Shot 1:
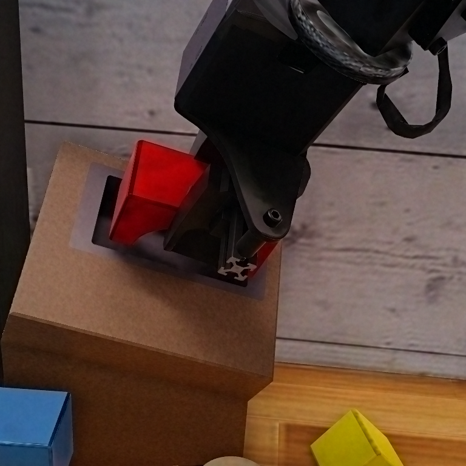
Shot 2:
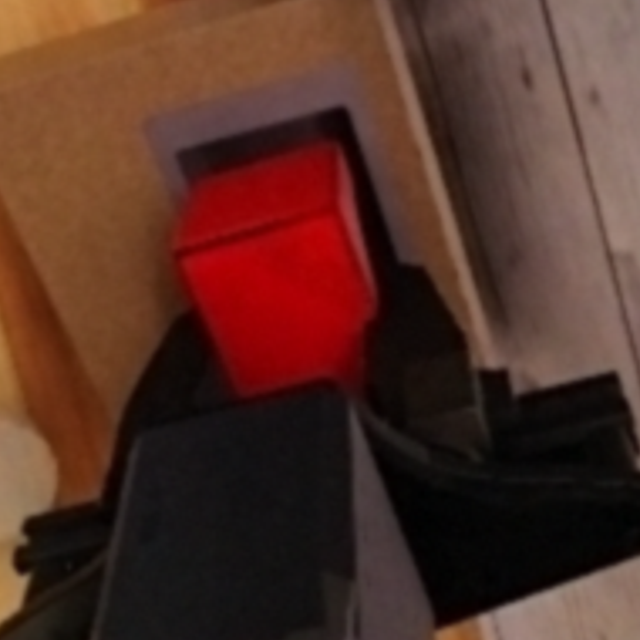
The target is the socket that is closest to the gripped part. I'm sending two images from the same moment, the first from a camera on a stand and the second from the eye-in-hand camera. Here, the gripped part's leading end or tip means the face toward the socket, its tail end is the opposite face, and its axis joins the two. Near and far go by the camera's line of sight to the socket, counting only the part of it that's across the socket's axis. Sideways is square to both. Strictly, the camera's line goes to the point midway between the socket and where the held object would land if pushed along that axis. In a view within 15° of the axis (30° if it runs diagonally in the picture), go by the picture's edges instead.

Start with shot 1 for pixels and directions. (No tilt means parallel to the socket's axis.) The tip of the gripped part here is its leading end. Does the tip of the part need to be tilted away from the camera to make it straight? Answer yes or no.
yes

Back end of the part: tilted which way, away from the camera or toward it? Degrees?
Away from the camera, 3°

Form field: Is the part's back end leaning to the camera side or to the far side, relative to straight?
The back end leans 3° to the far side.

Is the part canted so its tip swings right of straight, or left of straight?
Right

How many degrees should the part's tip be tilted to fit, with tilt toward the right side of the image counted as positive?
-2°

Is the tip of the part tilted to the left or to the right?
The tip is tilted to the right.

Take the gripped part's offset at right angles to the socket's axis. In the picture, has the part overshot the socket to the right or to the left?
It has overshot to the right.

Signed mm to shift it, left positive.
3 mm

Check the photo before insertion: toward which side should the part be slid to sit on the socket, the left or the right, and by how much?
The left, 3 mm
